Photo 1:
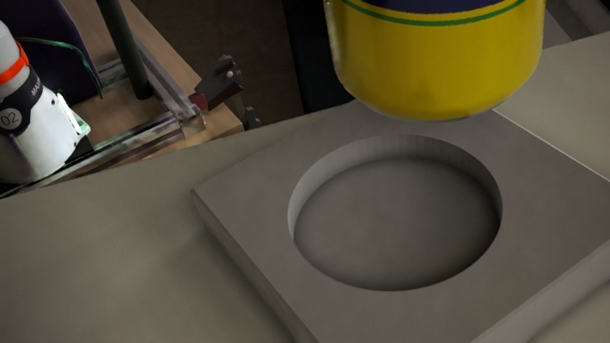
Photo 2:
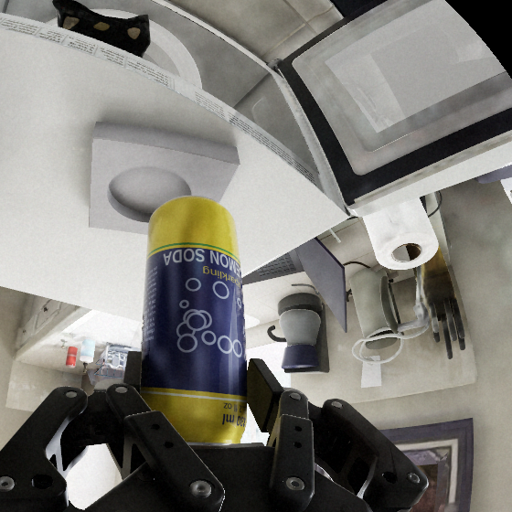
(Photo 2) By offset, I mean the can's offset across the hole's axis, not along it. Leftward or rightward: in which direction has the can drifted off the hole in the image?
Rightward

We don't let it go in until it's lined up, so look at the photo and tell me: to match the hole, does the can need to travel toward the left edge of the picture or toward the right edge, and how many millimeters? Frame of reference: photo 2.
Toward the left edge, 30.5 mm

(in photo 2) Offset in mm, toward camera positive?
6.3 mm
